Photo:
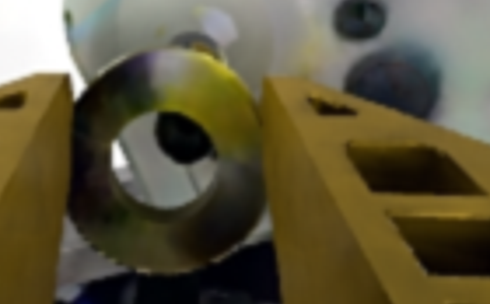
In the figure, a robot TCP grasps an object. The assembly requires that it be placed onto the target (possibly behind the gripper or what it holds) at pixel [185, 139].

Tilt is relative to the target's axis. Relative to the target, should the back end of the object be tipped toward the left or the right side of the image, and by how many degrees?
Toward the left side, 4 degrees
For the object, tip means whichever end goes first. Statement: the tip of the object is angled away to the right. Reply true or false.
false
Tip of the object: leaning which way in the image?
Left
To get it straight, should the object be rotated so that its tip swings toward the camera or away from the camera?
Toward the camera
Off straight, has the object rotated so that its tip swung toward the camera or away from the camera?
Away from the camera
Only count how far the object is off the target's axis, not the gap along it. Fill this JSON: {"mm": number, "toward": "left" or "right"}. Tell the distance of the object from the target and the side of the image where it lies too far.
{"mm": 3.6, "toward": "left"}
